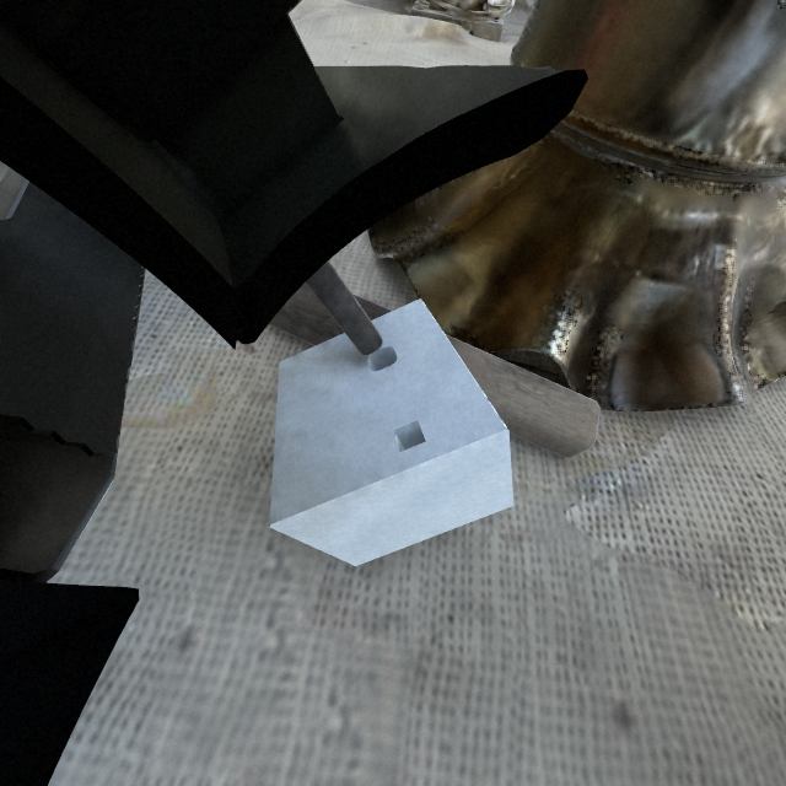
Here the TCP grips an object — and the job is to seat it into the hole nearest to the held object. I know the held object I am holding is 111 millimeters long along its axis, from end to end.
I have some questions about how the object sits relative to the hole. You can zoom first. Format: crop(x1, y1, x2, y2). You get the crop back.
crop(310, 250, 450, 390)
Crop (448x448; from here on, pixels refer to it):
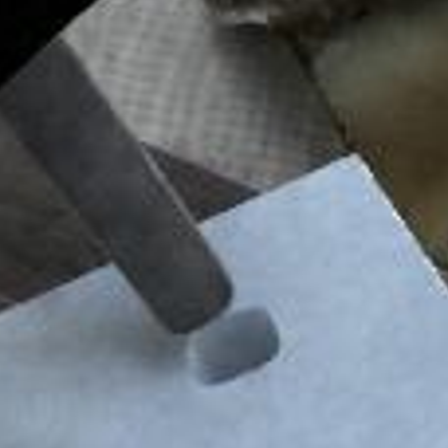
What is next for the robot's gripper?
Swing the object's tail end 9° right and 12° towards the camera, pivoting on its leading end. Move the object 0.0008 m right and 0.0017 m towards the camera. Then push it straight in.
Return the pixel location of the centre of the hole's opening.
[232, 346]
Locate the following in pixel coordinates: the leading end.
[204, 309]
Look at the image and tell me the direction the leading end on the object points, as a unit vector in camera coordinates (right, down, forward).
[0.51, 0.66, 0.55]
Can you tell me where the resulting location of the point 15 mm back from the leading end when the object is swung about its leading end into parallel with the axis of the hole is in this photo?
[130, 165]
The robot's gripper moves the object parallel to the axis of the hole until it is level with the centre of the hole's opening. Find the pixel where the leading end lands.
[219, 339]
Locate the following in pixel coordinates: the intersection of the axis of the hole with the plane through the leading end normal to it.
[217, 316]
